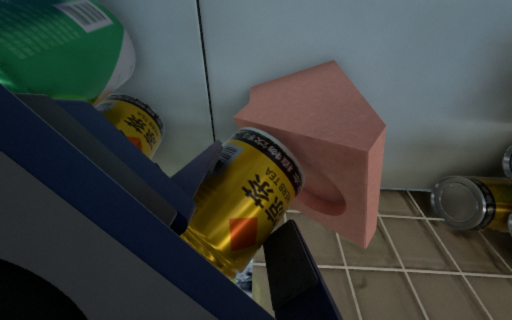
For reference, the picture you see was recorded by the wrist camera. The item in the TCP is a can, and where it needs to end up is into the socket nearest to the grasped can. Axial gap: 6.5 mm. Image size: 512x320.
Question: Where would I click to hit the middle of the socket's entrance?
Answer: (303, 186)
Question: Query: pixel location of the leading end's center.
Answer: (268, 160)
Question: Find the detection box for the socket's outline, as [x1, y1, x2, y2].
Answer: [270, 153, 346, 215]
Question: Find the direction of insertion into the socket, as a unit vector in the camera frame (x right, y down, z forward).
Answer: [0.64, -0.68, 0.36]
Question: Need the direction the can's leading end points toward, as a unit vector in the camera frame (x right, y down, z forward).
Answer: [0.62, -0.68, 0.39]
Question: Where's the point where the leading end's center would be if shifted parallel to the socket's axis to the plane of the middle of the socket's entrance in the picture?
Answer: (273, 155)
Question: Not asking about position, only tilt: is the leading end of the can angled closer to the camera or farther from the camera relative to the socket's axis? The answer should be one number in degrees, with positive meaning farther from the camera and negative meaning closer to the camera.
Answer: 2
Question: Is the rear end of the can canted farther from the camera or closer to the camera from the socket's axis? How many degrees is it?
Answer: Closer, 2 degrees
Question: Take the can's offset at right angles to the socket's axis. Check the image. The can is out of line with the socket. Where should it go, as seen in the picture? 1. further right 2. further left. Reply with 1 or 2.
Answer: 1
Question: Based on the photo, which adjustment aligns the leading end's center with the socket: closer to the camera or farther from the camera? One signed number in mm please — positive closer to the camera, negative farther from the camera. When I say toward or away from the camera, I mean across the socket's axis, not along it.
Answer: -8.1
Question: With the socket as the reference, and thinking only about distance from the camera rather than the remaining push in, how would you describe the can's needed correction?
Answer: Further from the camera
